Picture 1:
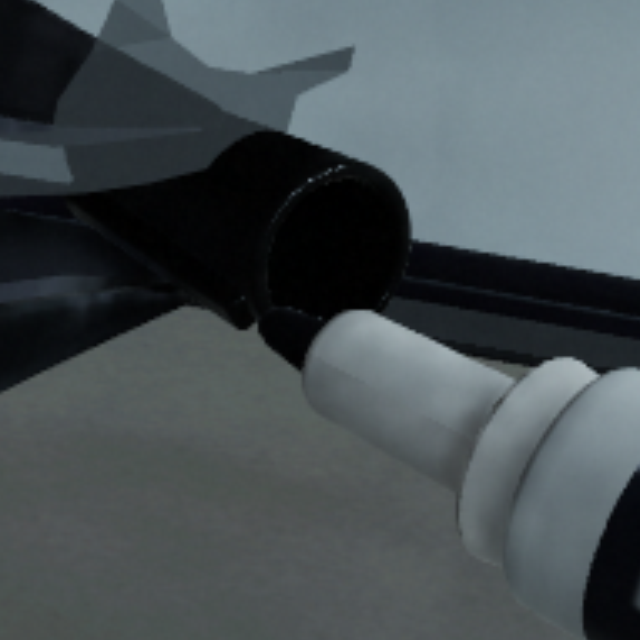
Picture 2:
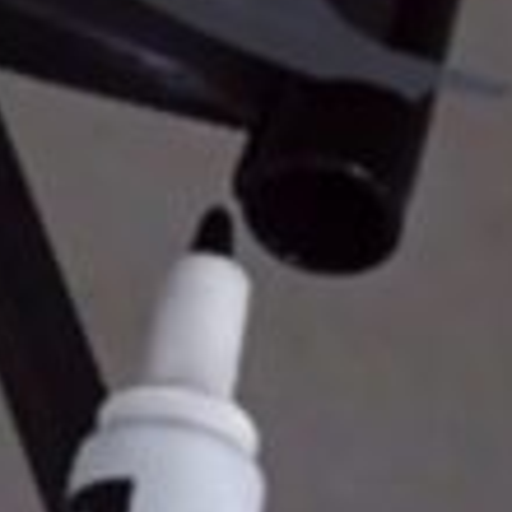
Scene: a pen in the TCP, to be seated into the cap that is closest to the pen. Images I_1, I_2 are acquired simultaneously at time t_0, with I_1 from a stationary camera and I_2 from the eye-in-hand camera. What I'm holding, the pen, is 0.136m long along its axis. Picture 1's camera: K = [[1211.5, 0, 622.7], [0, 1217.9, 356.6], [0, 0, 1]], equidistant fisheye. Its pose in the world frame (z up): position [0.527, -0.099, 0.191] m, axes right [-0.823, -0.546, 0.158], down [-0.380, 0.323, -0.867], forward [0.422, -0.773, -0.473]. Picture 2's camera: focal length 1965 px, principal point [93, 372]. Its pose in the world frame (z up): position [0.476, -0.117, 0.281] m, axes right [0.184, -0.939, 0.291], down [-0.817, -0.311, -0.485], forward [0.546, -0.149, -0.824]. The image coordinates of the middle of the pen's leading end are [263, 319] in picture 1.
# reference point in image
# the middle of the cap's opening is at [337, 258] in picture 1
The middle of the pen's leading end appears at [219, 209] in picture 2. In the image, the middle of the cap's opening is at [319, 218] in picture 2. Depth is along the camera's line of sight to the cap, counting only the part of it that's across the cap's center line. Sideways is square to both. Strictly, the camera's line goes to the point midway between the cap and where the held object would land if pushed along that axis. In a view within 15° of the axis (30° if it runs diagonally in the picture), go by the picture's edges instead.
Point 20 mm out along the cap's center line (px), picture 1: [528, 363]
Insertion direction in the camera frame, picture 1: [-0.74, -0.37, 0.56]
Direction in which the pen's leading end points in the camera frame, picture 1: [-0.82, -0.37, 0.43]
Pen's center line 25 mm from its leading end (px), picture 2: [173, 453]
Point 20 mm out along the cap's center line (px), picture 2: [260, 390]
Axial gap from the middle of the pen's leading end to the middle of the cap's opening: 3 mm
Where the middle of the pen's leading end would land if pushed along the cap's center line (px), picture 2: [228, 188]
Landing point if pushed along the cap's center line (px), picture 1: [242, 305]
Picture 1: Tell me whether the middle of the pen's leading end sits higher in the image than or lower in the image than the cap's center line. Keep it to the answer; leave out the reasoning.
Lower
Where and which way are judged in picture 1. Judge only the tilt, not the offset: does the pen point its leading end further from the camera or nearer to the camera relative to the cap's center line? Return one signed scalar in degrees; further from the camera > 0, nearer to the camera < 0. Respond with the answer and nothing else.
-8
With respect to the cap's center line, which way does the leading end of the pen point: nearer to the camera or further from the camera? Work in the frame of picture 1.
Nearer
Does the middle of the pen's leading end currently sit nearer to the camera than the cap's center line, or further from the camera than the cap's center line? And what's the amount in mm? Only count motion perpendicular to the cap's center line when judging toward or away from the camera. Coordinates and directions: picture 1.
Nearer, 5 mm
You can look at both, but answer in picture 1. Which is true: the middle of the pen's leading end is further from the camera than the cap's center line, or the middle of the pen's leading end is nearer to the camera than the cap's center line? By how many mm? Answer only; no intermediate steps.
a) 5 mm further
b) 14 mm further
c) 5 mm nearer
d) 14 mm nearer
c
